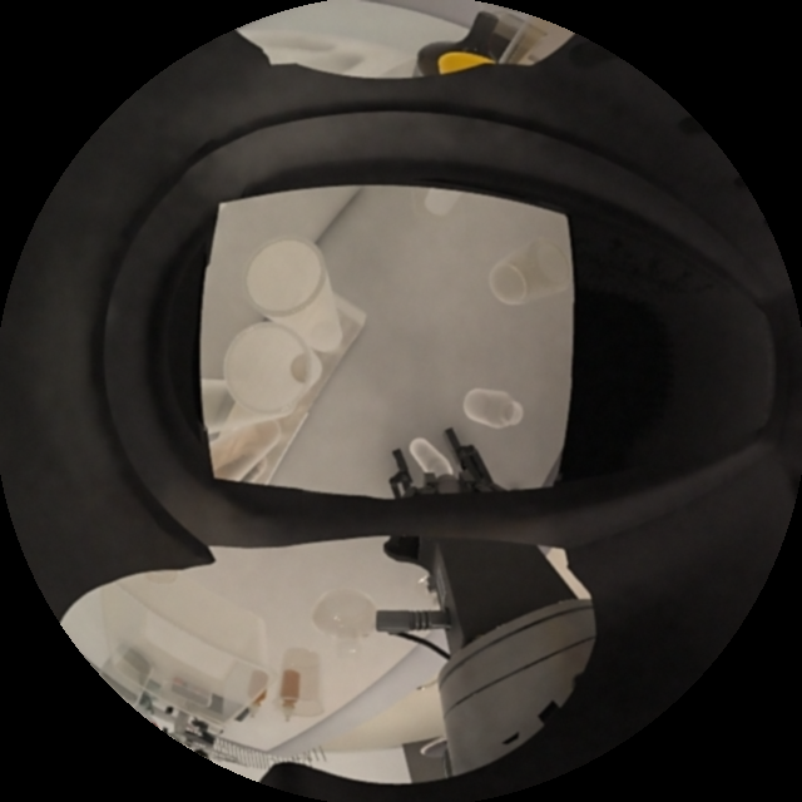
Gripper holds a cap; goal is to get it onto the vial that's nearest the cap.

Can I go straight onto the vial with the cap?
No. Swing the cap's back end 8 degrees right and 3 degrees up in the image, pivoting on its leading end. Move the cap 1.1 mm left and 8.2 mm up in the image. Then push it straight on.
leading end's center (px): (445, 485)
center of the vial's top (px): (443, 474)
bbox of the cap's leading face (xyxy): [432, 473, 458, 496]
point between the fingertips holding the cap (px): (445, 483)
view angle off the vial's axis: 28 degrees
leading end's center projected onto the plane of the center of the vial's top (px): (444, 483)
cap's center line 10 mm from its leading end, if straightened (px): (449, 490)
